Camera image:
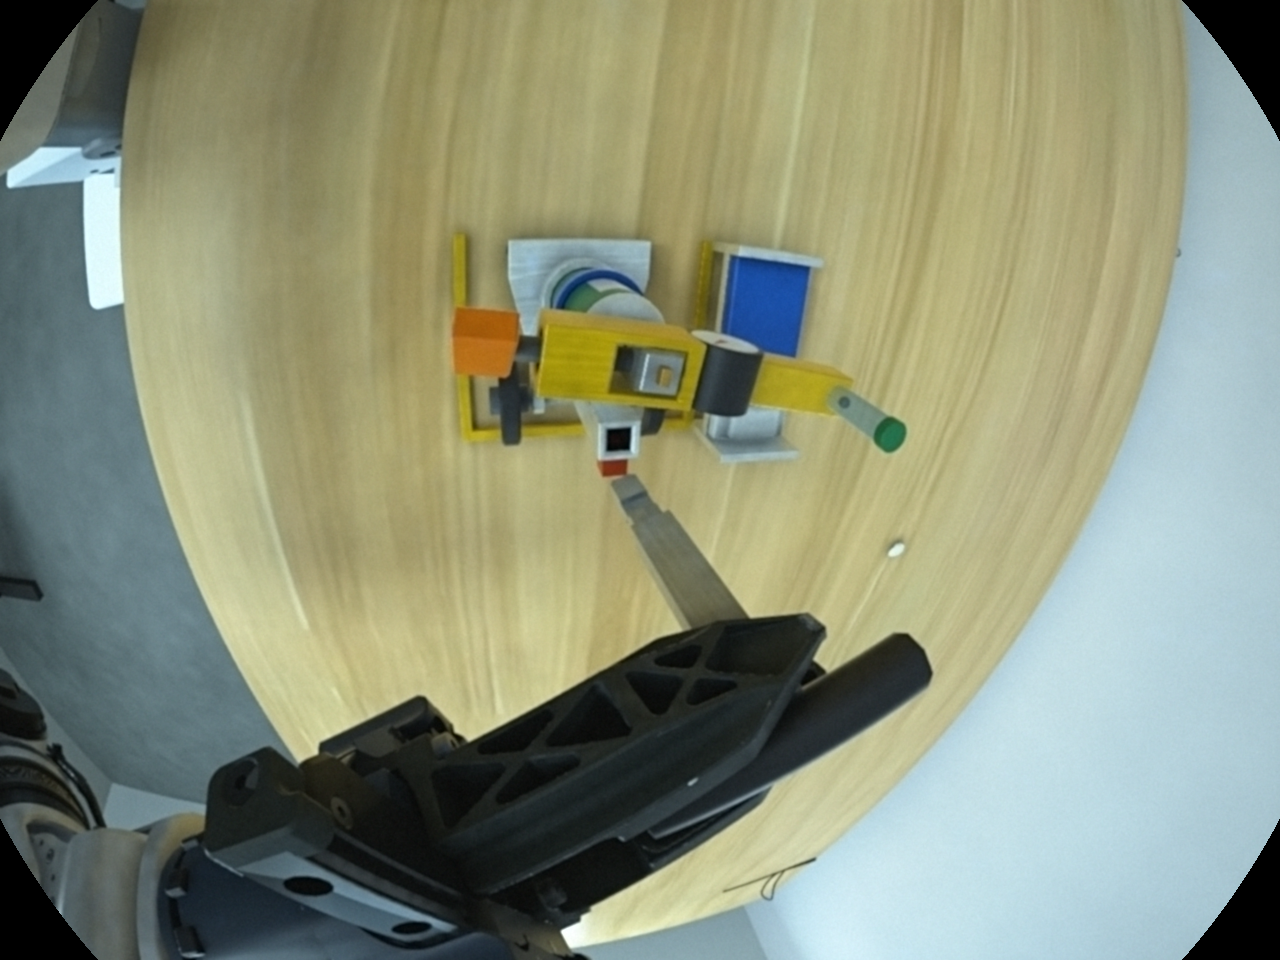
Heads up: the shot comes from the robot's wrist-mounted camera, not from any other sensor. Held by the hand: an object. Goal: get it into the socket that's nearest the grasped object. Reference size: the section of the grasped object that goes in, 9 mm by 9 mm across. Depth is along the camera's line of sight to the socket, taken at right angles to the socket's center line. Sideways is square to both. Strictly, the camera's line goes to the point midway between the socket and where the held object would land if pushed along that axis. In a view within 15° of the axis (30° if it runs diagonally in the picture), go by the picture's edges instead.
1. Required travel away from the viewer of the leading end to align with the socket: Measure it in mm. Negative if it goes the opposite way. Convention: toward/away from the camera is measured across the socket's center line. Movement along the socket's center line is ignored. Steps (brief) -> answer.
Leading end at (622,484), socket at (619,440)
Gap along the axis ≈ 18.0 mm
Pushed straight in, it lands at (610,459)
Its miss has a component of 12.6 px away from the viewer
Scale that way ≈ 2.41 px/mm
Offset = 12.6 / 2.41 = 5.2 mm
So: -5.2
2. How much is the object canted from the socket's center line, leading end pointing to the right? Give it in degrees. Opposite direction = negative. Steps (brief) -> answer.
Leading end at (622,484)
50 mm back along its center line: (681,574)
If it were straight, that would be at (670,582)
The difference has a component of 12.9 px to the right
At about 3.95 px/mm, that's 12.9 / 3.95 = 3.3 mm
Its tail end leans asin(3.3 / 50) = 4° that way, so its leading end points to the left
So: -4
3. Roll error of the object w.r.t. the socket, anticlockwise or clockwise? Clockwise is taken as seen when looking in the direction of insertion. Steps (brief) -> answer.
Across its leading end, its midline runs from (612,488) to (632,480)
Matched to the socket, that would run from (612,485) to (632,483)
So it's rolled about 17° anticlockwise
So: anticlockwise
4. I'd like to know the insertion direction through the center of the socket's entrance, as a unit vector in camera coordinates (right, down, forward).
[-0.27, -0.49, 0.83]
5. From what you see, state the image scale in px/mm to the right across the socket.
2.8
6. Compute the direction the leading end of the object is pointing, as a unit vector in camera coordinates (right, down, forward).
[-0.32, -0.45, 0.83]
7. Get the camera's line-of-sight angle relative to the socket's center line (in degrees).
29°
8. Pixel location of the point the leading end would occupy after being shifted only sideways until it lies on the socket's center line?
(632,464)
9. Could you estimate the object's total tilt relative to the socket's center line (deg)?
4°
